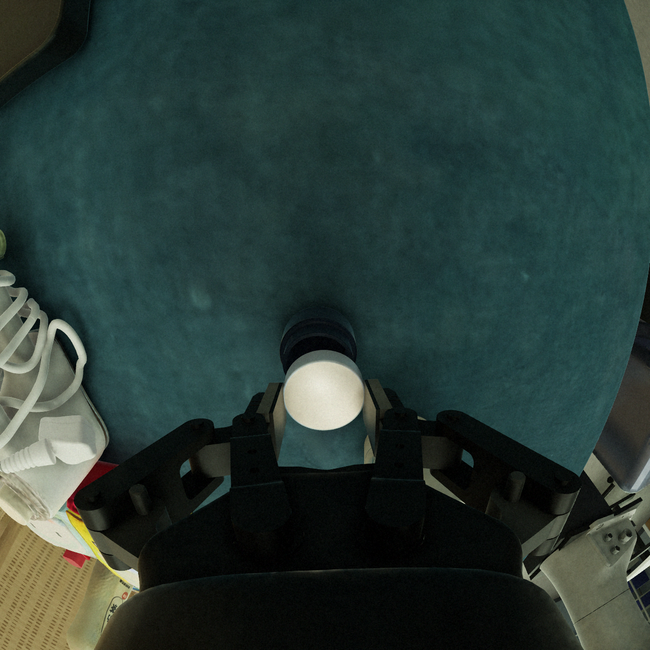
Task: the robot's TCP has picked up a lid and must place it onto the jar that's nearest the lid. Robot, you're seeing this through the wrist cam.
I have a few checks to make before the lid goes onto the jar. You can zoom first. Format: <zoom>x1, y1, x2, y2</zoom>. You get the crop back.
<zoom>240, 280, 420, 460</zoom>
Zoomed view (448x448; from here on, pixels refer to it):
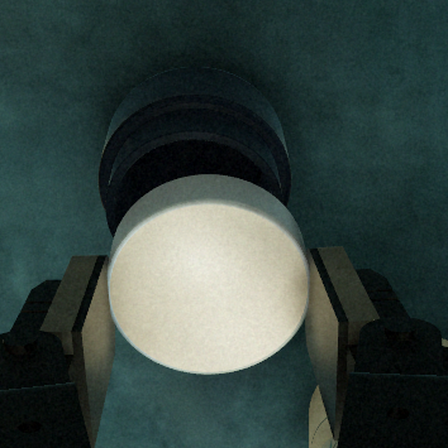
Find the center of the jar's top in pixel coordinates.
[194, 211]
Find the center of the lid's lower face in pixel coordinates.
[208, 263]
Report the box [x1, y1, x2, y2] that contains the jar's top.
[105, 130, 282, 284]
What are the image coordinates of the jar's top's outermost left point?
[104, 211]
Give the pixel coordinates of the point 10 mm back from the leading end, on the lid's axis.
[208, 288]
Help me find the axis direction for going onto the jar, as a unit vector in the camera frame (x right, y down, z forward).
[-0.01, -0.39, 0.92]
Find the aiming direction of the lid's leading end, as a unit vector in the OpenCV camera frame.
[-0.02, -0.32, 0.95]
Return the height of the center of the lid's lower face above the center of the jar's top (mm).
2.5
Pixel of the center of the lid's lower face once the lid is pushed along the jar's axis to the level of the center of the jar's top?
[208, 256]
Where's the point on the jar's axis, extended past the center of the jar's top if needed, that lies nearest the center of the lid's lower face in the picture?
[194, 218]
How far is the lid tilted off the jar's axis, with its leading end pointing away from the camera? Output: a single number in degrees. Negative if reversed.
4
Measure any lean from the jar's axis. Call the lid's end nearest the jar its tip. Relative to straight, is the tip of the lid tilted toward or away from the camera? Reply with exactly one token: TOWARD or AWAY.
AWAY
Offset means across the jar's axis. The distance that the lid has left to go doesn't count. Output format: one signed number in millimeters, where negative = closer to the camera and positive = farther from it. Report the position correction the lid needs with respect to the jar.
-10.7
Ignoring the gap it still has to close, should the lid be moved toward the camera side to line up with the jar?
Yes
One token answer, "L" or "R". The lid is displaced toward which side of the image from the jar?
R
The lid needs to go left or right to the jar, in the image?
Left
